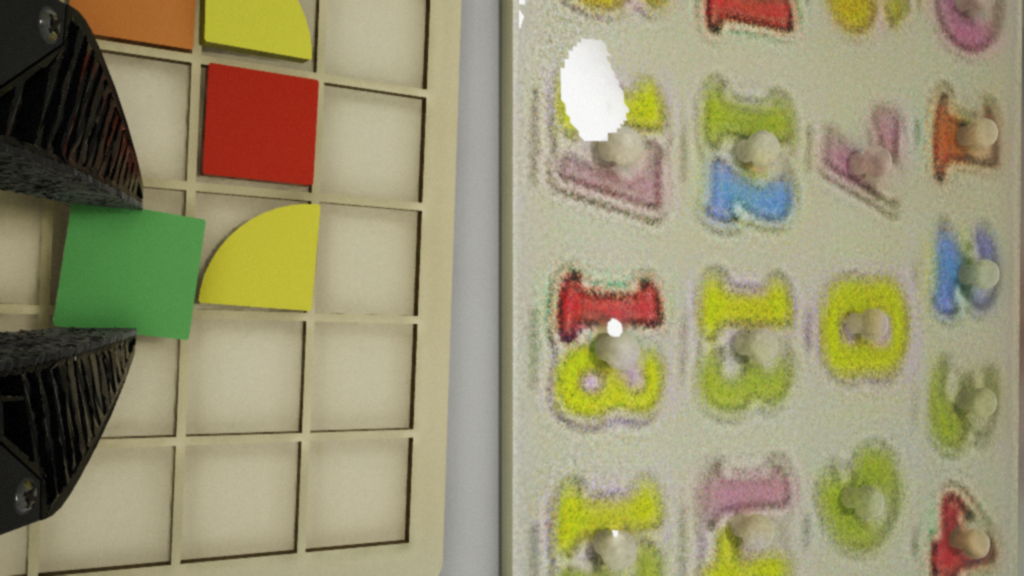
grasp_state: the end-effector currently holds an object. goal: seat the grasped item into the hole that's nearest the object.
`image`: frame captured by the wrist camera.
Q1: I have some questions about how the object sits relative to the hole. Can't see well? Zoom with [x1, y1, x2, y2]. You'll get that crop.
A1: [0, 100, 290, 390]
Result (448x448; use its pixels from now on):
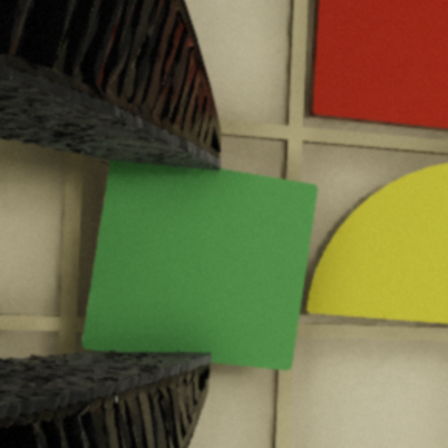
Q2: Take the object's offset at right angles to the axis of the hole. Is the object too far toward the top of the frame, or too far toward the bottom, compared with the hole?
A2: Too far toward the bottom
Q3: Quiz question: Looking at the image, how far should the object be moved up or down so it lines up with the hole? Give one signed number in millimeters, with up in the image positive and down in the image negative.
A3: +5.8 mm
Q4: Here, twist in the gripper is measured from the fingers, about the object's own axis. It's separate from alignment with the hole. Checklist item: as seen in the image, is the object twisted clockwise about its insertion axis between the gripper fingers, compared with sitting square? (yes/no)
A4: Yes
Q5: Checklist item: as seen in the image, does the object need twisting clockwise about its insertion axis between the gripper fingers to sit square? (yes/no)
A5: No
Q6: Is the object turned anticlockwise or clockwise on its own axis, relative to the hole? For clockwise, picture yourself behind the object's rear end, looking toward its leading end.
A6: Clockwise
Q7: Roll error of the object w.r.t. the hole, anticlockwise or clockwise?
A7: Clockwise
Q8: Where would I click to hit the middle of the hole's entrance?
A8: (185, 225)
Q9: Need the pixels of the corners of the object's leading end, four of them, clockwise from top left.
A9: (110, 153), (313, 186), (286, 368), (80, 347)
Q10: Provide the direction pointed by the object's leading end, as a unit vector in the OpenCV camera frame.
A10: [-0.47, -0.01, 0.88]
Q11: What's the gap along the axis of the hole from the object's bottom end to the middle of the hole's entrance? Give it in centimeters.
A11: Can't tell exactly when looking along the axis: probably 1.10 to 3.50 cm. A side view would help.
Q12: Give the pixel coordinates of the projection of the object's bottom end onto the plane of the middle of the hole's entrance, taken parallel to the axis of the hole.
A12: (193, 264)
